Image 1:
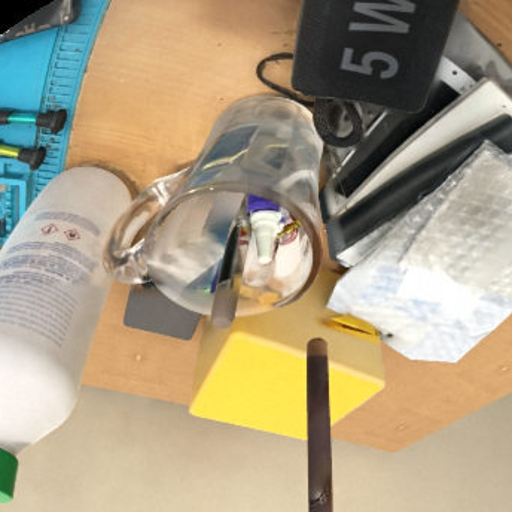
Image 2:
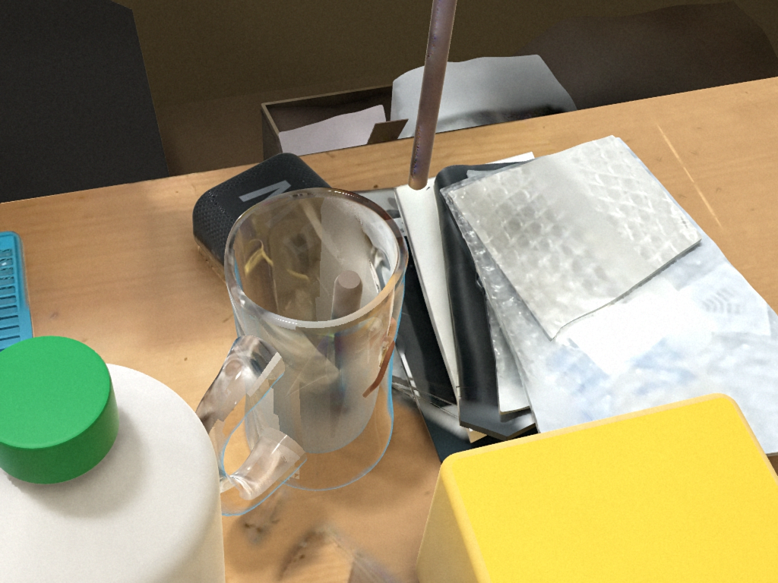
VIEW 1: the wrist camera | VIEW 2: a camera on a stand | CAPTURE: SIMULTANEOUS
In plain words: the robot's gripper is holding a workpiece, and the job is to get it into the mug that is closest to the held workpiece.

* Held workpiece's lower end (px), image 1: (317, 341)
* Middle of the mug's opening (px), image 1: (230, 260)
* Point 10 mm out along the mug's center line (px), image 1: (227, 276)
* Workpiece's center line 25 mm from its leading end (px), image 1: (317, 397)
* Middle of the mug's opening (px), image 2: (315, 254)
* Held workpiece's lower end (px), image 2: (417, 184)
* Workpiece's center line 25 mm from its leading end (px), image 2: (424, 137)
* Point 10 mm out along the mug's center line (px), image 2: (316, 237)
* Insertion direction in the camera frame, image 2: [-0.07, 0.59, 0.81]
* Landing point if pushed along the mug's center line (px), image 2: (410, 234)
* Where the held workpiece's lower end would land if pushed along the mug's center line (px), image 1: (315, 290)

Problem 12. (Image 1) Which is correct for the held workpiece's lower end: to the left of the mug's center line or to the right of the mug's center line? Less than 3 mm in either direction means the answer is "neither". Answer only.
Right

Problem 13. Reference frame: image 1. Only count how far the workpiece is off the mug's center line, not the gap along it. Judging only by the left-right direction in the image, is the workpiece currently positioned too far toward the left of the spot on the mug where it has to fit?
No

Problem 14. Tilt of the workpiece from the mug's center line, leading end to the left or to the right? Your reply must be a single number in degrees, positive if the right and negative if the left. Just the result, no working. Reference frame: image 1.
0

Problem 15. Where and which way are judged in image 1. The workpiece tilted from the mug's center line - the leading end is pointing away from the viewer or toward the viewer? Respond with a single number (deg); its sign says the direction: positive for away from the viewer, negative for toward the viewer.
-1

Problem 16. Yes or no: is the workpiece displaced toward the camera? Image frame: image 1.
No

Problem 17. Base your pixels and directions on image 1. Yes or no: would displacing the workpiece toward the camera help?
Yes

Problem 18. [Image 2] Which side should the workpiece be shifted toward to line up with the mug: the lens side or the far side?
the lens side

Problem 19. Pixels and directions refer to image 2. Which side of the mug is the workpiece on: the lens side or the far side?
the far side
